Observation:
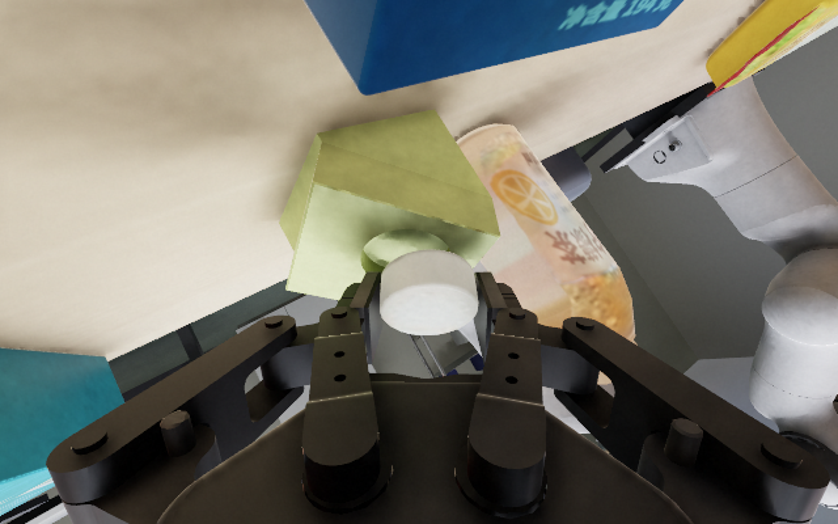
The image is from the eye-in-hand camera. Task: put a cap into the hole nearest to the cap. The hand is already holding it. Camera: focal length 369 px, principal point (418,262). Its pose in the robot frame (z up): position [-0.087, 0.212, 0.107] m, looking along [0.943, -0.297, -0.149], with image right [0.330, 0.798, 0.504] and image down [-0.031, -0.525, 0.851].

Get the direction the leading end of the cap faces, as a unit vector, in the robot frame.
[0.60, 0.20, -0.77]

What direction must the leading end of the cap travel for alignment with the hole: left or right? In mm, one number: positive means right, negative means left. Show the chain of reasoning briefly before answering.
Leading end at (427,278), hole at (406,261)
Gap along the axis ≈ 11.6 mm
Pushed straight in, it lands at (426,257)
Its miss has a component of 20.2 px right
Scale that way ≈ 2.27 px/mm
Offset = 20.2 / 2.27 = 8.9 mm
So: -8.9

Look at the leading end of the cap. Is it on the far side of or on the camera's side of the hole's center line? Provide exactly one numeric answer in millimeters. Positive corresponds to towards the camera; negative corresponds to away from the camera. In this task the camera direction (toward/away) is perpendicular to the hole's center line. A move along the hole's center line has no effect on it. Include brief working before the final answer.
Leading end at (427,278), hole at (406,261)
Gap along the axis ≈ 11.6 mm
Pushed straight in, it lands at (426,257)
Its miss has a component of 2.9 px towards the camera
Scale that way ≈ 1.44 px/mm
Offset = 2.9 / 1.44 = 2.0 mm
So: 2.0

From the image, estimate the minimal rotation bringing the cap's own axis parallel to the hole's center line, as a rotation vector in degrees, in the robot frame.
[0, 0, 0]
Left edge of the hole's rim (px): (360,262)
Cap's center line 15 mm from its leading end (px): (429,309)
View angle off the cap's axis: 54°
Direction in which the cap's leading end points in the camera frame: [-0.03, -0.78, 0.62]
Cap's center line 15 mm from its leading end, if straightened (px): (429,309)
